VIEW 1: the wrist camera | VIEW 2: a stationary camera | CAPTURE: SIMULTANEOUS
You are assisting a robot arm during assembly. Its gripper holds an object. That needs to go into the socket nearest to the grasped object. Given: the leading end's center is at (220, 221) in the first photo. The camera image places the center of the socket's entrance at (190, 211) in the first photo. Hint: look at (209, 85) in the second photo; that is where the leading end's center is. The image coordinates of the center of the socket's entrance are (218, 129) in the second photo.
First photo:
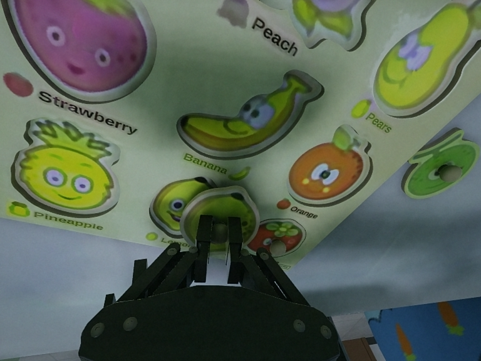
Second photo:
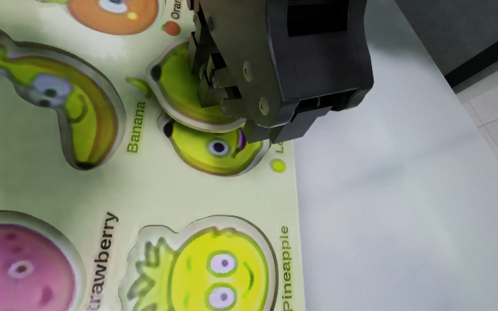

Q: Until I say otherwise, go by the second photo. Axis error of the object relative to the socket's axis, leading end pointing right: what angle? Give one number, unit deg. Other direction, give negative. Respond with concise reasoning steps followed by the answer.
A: Leading end at (209, 85)
10 mm back along its center line: (213, 74)
If it were straight, that would be at (214, 72)
The difference has a component of 0.3 px left
At about 2.27 px/mm, that's 0.3 / 2.27 = 0.1 mm
Its tail end leans asin(0.1 / 10) = 1° that way, so its leading end points right
=> 1
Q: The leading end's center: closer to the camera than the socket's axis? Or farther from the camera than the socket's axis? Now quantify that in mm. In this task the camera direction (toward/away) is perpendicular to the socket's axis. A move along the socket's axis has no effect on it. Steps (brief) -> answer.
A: The second photo: leading end at (209, 85), socket at (218, 129)
The first photo: leading end at (220, 221), socket at (190, 211)
Let g be the gap along the axis, d the offset away from the second photo's camera, and s the offset to the right in the second photo
s ≈ -13.2 mm
In the second photo it looks 16.4 mm out along the axis: 0.52 g + 0.85 d + 0.08 s = 16.4
In the first photo it looks 18.9 mm across the axis (right is positive): 0.77 d - 0.63 s = 18.9
Solving: g = 11.1 mm, d = 13.7 mm
=> farther, 13.7 mm
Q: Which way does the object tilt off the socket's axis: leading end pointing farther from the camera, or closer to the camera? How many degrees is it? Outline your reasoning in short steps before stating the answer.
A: If it were straight, the object would be seen about 38° from end-on
It's seen about 29° from end-on
Its tail end leans 38 - 29 = 9° closer to the camera, so its leading end points farther from the camera
=> farther, 9 degrees
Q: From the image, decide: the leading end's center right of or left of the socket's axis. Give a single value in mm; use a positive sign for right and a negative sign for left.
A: -13.2
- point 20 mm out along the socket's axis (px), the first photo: (189, 235)
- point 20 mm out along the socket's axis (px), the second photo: (230, 109)
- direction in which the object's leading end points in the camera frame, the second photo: [-0.29, 0.24, 0.93]
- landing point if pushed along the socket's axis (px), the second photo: (204, 97)
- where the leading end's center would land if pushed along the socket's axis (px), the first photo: (218, 209)
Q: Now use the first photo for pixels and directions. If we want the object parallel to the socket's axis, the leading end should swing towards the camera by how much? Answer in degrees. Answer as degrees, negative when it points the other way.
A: 7
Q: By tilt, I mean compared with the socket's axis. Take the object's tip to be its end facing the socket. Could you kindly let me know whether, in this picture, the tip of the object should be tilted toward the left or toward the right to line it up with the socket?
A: The tip should be tilted toward the left.
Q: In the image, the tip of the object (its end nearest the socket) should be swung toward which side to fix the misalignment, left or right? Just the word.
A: left
